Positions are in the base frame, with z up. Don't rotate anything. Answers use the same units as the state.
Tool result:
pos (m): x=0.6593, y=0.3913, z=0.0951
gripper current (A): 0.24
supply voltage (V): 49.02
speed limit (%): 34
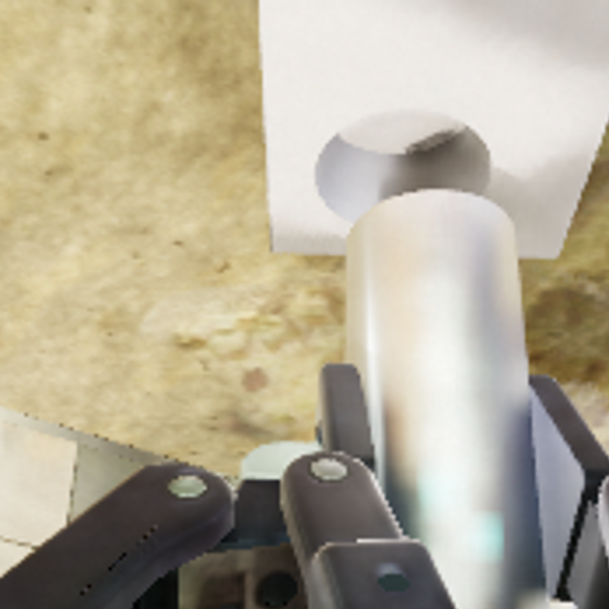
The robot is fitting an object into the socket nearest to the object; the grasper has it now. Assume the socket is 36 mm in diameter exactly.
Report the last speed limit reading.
34%
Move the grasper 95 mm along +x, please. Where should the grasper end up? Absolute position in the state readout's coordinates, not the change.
x=0.7543, y=0.3913, z=0.0951
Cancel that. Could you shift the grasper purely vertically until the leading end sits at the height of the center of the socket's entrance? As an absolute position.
x=0.6593, y=0.3913, z=0.0740
